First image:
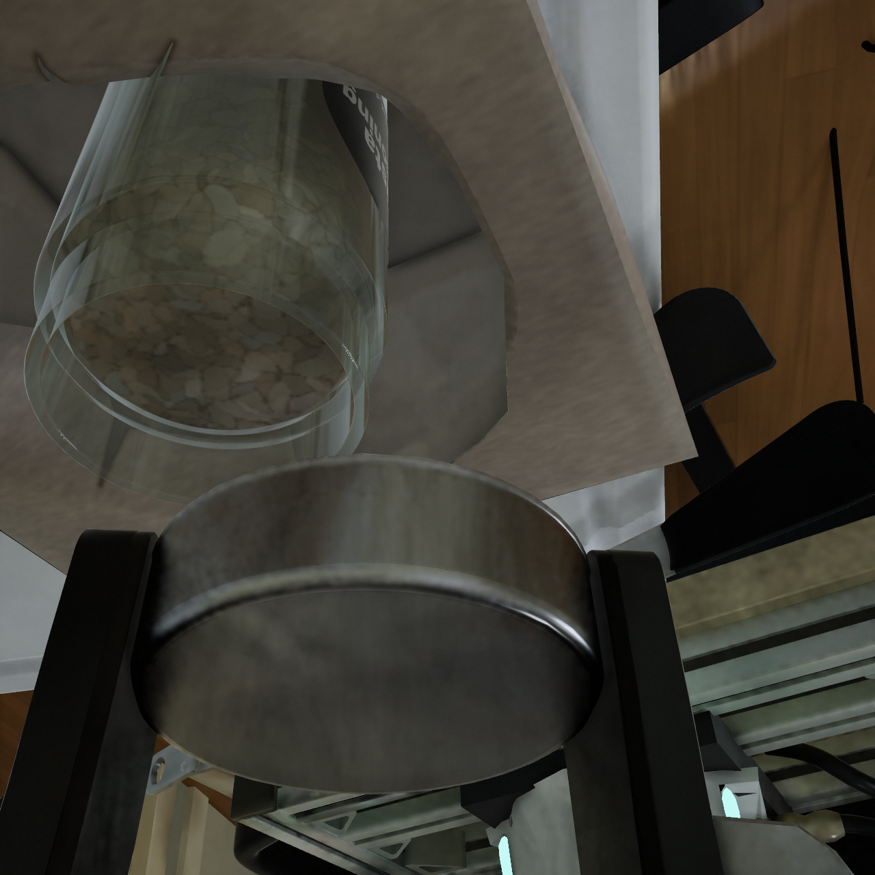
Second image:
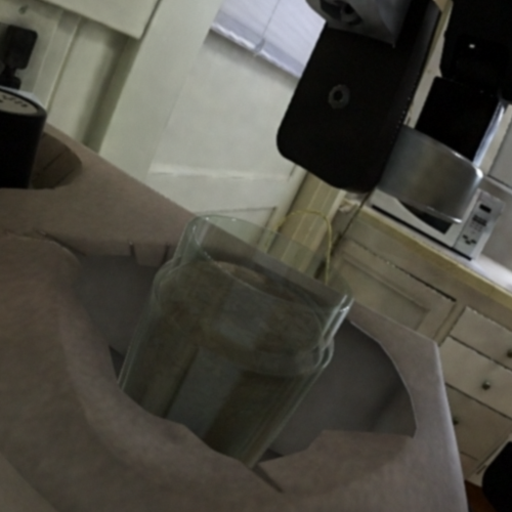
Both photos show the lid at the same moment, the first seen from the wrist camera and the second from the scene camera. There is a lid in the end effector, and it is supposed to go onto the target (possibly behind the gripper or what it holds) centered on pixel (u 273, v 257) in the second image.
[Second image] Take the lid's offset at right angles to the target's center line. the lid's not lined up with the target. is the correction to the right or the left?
to the left
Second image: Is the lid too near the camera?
No
